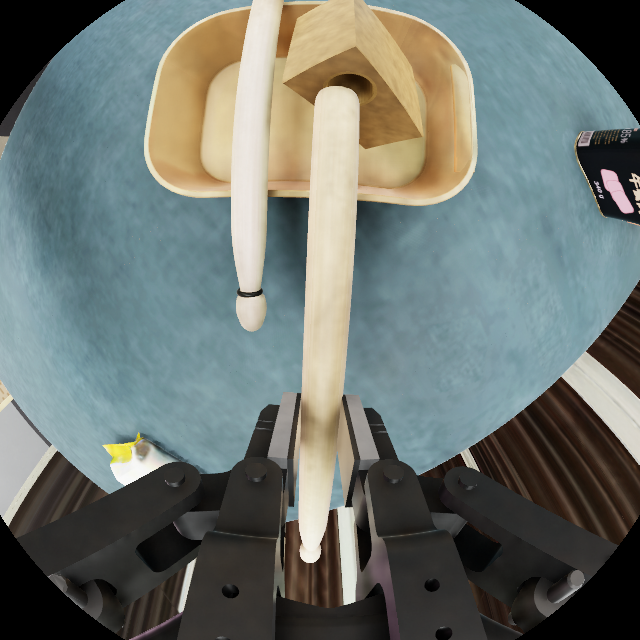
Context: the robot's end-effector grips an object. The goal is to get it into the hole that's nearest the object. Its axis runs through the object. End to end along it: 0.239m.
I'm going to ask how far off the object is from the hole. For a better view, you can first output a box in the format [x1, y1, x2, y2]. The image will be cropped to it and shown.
[240, 50, 420, 230]
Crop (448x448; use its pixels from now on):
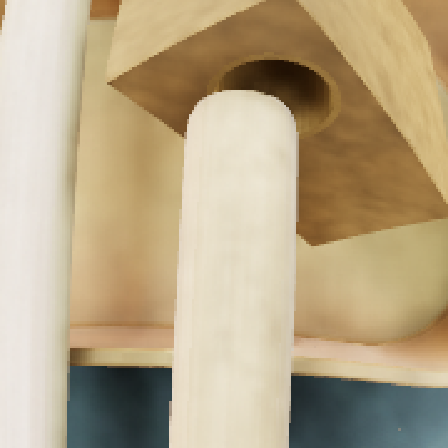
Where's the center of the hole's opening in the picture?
[274, 99]
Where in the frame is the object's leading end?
[242, 109]
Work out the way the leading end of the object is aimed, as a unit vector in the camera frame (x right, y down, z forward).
[0.05, -0.97, -0.22]
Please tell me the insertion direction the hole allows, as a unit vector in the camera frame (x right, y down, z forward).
[0.05, -1.00, -0.08]
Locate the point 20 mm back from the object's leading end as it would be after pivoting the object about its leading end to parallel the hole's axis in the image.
[238, 208]
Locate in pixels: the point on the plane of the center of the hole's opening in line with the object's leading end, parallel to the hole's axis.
[243, 95]
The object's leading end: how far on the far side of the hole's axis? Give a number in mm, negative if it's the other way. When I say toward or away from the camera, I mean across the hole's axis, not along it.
-0.8
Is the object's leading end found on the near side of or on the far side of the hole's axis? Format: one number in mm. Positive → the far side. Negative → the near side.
-0.8
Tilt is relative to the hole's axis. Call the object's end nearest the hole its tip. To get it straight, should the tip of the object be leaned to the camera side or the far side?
Lean it 8° to the far side.
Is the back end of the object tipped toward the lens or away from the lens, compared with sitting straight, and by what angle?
Away from the lens, 8°
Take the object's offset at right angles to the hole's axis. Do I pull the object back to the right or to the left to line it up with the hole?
right
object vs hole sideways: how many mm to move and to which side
4.5 mm, right
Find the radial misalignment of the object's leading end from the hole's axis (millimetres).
4.5
